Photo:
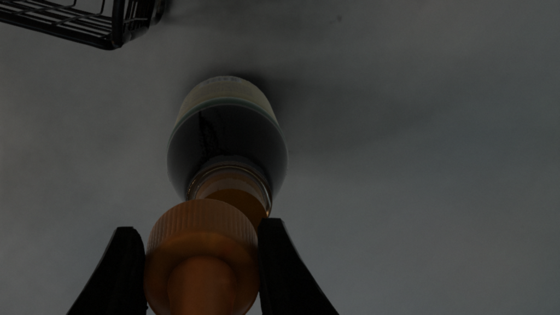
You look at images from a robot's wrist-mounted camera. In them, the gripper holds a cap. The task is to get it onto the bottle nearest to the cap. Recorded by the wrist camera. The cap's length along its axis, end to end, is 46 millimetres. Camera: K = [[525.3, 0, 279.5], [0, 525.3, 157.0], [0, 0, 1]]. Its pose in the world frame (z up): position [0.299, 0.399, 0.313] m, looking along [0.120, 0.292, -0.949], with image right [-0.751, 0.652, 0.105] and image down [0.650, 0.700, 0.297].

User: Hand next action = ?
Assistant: Move the cap 8.1 mm right and 3.1 mm to the far side. Then slide it straight on.
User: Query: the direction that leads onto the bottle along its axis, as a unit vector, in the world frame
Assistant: [0.00, 0.00, -1.00]
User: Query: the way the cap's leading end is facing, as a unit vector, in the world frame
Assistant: [0.01, -0.02, -1.00]
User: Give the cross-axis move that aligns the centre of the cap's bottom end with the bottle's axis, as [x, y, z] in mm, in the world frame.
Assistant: [-3.7, 7.8, 0.0]
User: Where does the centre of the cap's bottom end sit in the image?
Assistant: (203, 248)
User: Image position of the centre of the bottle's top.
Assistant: (230, 224)
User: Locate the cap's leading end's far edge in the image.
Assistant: (203, 296)
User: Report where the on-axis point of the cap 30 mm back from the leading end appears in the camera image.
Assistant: (201, 308)
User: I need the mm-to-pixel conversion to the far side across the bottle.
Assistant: 2.7
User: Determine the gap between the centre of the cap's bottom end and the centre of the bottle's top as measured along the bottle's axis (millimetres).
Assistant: 23.6 mm
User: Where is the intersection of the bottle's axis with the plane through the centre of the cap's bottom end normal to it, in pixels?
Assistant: (231, 257)
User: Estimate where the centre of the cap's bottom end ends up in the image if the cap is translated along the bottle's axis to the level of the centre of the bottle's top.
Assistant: (205, 215)
